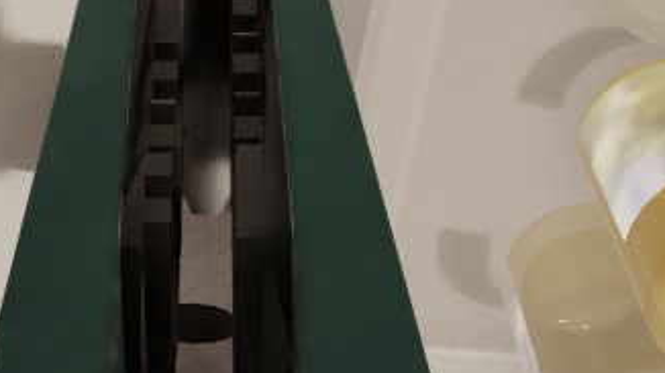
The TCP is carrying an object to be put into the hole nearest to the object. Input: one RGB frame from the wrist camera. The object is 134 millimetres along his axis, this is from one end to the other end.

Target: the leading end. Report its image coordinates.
(209, 213)

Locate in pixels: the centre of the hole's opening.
(193, 323)

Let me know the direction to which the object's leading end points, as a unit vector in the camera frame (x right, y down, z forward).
[-0.01, 0.96, 0.29]

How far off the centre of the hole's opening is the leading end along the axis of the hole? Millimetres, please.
9.0 mm

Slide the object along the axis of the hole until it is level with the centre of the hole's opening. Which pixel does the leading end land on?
(198, 276)

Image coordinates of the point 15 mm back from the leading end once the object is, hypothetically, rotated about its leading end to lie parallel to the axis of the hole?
(228, 100)

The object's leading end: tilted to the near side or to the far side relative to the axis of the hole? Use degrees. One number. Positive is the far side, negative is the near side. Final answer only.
-8

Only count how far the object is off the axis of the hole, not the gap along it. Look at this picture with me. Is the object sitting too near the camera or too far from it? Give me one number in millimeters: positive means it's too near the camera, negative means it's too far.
-7.7 mm

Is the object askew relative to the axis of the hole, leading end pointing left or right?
right
